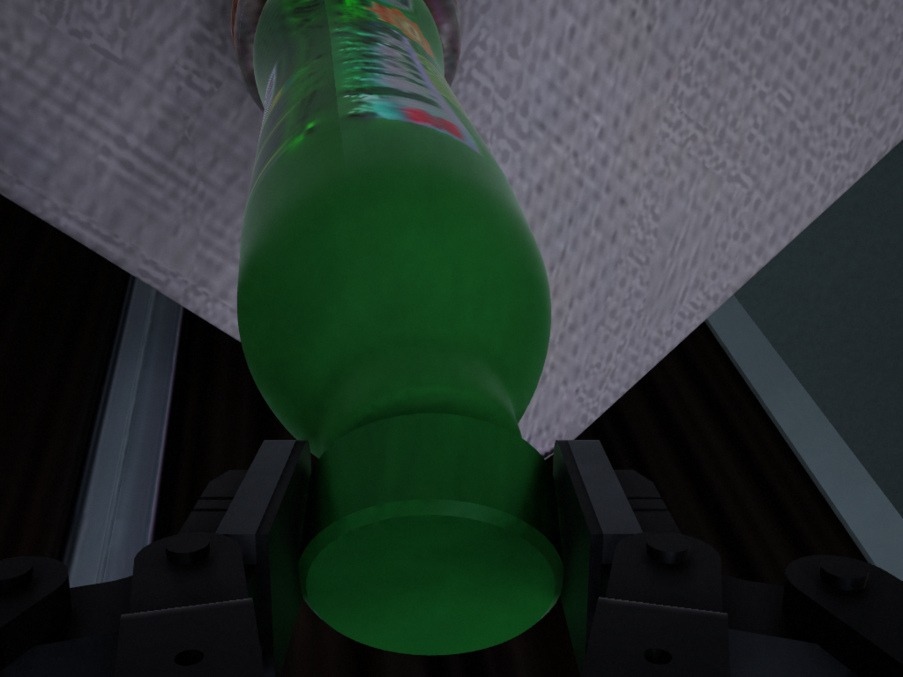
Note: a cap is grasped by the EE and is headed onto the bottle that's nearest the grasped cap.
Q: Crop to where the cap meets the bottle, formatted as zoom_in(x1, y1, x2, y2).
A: zoom_in(300, 320, 650, 670)
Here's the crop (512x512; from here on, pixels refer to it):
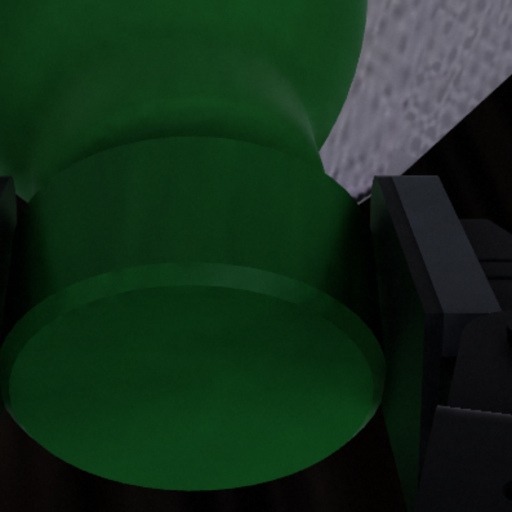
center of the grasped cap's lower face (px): (193,259)
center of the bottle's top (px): (186,228)
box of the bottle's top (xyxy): [39, 109, 328, 333]
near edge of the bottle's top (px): (164,112)
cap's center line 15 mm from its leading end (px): (191,375)
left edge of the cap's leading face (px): (15,272)
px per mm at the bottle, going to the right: 8.8
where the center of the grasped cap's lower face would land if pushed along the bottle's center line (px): (187,229)
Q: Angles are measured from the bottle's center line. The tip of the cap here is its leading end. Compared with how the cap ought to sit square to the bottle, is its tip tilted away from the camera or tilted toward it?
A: Toward it
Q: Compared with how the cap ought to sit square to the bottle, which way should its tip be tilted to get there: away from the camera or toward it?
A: Away from the camera
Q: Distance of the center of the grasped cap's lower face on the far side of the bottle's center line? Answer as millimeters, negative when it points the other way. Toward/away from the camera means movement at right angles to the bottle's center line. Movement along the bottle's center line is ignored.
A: 0.3
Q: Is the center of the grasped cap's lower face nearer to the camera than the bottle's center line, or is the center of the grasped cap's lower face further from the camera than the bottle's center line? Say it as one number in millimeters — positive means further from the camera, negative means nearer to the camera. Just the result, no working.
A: 0.3
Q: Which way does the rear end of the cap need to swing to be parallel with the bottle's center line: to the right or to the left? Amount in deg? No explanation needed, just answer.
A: right, 9 degrees
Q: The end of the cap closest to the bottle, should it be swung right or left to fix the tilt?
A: It should be swung left.
